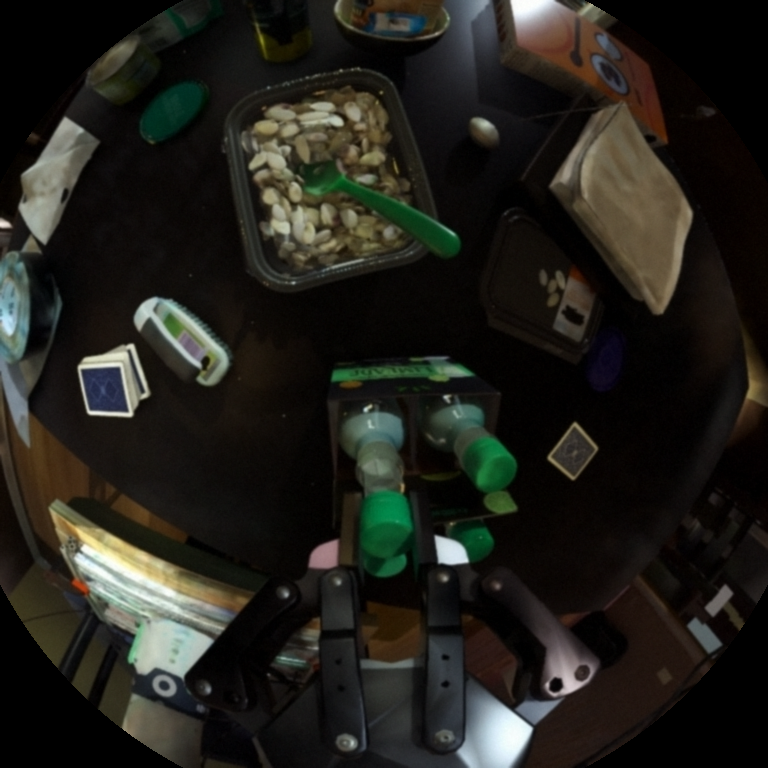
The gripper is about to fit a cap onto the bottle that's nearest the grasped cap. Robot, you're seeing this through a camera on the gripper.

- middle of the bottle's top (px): [384, 492]
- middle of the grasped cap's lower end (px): [385, 510]
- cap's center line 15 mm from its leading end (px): [386, 533]
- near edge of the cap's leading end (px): [381, 490]
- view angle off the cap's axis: 42°
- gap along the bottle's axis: 10 mm
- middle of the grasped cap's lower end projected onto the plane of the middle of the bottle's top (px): [382, 497]
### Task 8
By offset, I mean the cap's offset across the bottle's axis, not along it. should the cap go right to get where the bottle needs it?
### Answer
yes
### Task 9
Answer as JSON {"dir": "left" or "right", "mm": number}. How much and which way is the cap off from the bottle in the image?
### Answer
{"dir": "left", "mm": 1}
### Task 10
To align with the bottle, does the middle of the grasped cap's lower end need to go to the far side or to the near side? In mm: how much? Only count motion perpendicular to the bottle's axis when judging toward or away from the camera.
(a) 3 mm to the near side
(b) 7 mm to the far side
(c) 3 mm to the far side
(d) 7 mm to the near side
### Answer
a
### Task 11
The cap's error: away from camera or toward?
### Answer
Away from the camera.
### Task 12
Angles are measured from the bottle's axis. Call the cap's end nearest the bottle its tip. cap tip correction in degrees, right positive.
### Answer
-5
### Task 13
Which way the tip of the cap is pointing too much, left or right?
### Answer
It points too much to the right.
